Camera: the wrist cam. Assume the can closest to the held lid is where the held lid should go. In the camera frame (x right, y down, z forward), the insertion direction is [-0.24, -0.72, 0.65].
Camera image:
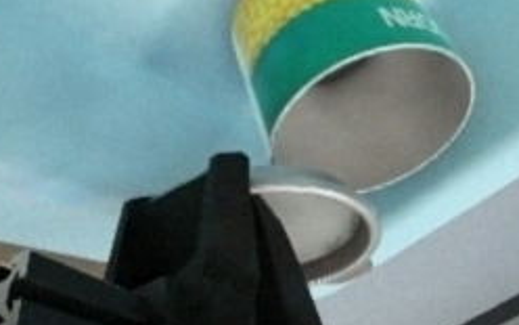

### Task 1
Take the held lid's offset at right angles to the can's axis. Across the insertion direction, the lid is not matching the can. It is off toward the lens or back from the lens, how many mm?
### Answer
Back from the lens, 7.5 mm.
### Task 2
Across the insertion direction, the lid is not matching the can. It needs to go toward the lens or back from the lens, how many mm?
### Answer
Toward the lens, 7.5 mm.
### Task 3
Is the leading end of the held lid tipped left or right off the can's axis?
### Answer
right
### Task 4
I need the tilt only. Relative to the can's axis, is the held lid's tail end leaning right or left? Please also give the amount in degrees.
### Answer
left, 10°
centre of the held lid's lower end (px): (265, 221)
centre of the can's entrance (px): (373, 131)
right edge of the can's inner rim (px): (472, 93)
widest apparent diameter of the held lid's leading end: 195 px
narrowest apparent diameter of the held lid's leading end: 99 px
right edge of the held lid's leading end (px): (361, 200)
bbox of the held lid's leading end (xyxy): [167, 164, 361, 263]
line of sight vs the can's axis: 54°
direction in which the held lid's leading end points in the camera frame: [-0.07, -0.77, 0.63]
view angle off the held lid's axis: 60°
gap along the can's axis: 10.2 mm
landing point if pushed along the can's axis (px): (257, 191)
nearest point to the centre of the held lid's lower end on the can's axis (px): (387, 159)
